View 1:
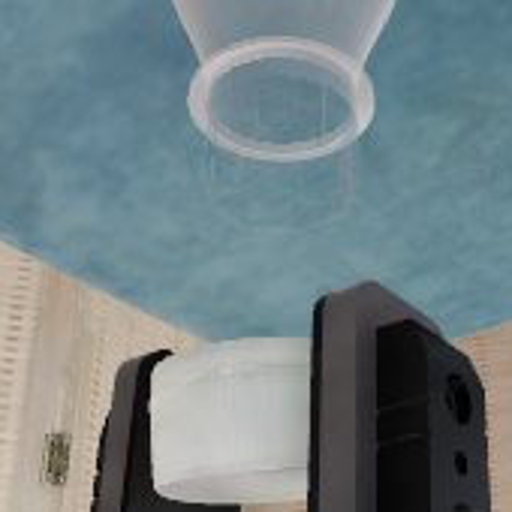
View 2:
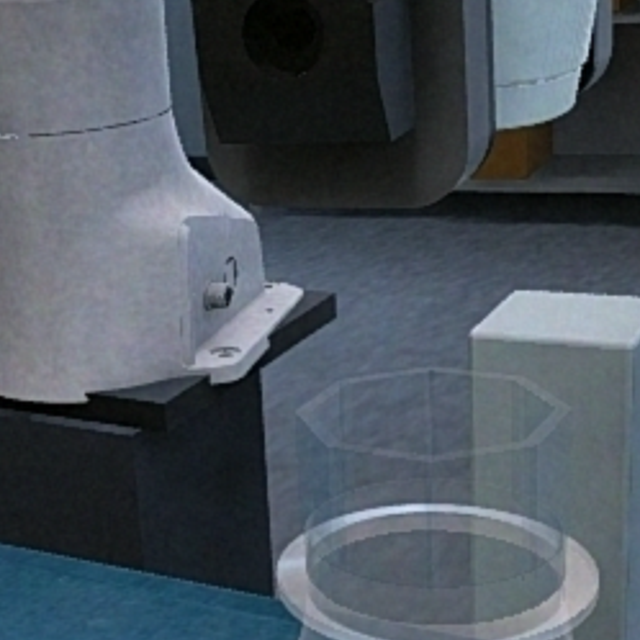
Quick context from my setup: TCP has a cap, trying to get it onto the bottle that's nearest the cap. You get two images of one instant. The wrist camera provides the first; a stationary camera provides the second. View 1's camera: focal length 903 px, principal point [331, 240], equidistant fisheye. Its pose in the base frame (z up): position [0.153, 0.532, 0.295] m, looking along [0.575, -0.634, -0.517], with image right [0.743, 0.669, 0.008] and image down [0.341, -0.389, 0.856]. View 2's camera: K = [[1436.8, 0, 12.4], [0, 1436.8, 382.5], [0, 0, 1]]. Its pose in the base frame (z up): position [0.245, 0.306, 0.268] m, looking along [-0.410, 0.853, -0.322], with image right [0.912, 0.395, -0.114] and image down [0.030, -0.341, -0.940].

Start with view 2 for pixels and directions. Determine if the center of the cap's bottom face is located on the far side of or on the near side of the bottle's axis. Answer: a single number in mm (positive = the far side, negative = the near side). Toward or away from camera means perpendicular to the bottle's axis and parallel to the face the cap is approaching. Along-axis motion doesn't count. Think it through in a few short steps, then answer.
View 2: leading end at [397, 89], bottle at [429, 410]
View 1: leading end at [262, 370], bottle at [278, 190]
Let g be the gap along the axis, d the offset away from view 2's camera, and s the offset to the right in view 2
s ≈ -2.2 mm
In view 2 it looks 29.3 mm out along the axis: 0.93 g + 0.36 d = 29.3
In view 1 it looks 24.6 mm out along the axis: 0.83 g - 0.49 d + 0.27 s = 24.6
Solving: g = 31.0 mm, d = 1.2 mm
=> 1.2

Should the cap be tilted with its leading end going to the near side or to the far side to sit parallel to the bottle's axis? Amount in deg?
Near side, 4°

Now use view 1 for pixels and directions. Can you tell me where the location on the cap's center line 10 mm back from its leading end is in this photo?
[267, 441]

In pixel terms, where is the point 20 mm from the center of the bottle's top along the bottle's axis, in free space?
[275, 305]

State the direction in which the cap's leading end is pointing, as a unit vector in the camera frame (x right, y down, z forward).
[-0.08, -0.91, 0.40]

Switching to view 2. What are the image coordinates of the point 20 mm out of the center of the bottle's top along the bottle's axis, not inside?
[425, 209]

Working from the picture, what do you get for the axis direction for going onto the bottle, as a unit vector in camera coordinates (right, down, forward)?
[0.11, 0.94, 0.32]

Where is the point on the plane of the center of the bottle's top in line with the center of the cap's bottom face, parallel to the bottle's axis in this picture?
[405, 407]

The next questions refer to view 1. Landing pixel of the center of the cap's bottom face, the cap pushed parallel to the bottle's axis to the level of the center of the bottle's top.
[268, 183]

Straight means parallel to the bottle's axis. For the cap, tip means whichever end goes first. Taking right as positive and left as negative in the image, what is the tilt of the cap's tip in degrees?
-5°

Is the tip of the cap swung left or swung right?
It's swung left.

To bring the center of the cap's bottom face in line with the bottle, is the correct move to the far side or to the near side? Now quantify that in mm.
Far side, 1.8 mm

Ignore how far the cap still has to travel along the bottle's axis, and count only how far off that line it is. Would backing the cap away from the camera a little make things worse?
No
